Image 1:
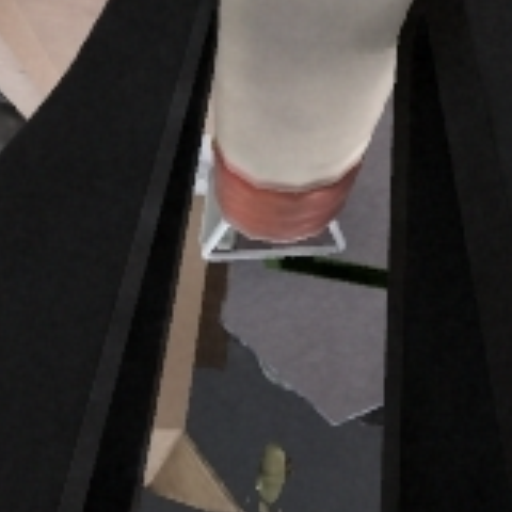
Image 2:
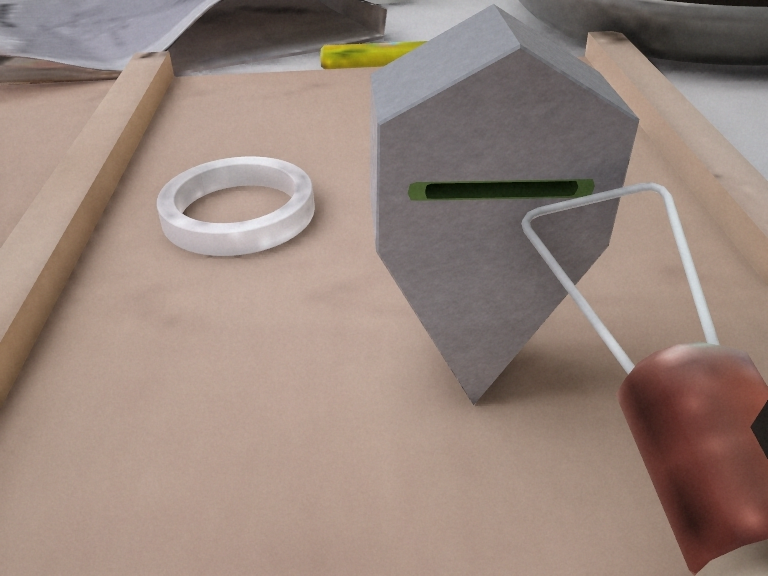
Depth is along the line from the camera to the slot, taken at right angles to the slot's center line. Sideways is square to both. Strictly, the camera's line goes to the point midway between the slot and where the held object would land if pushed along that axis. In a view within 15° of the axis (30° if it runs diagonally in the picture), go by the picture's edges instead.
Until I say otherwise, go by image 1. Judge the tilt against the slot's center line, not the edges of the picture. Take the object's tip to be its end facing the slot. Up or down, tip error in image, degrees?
Down 10°
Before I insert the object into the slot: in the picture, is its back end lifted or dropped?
Lifted
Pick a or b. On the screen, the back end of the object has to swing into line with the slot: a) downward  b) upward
a
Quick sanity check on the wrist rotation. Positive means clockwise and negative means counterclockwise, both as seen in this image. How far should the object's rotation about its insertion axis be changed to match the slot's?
13°
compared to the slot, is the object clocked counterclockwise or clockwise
counterclockwise
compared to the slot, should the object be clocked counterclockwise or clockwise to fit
clockwise
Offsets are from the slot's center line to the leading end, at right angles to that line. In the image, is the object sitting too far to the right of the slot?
No
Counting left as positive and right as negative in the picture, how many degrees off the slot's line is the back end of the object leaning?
2°
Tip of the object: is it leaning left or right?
Right.
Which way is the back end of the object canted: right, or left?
It's canted left.
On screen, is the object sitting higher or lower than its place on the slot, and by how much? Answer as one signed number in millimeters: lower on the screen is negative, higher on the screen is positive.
+4.3 mm
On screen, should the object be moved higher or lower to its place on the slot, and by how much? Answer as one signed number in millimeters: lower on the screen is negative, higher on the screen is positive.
-4.3 mm
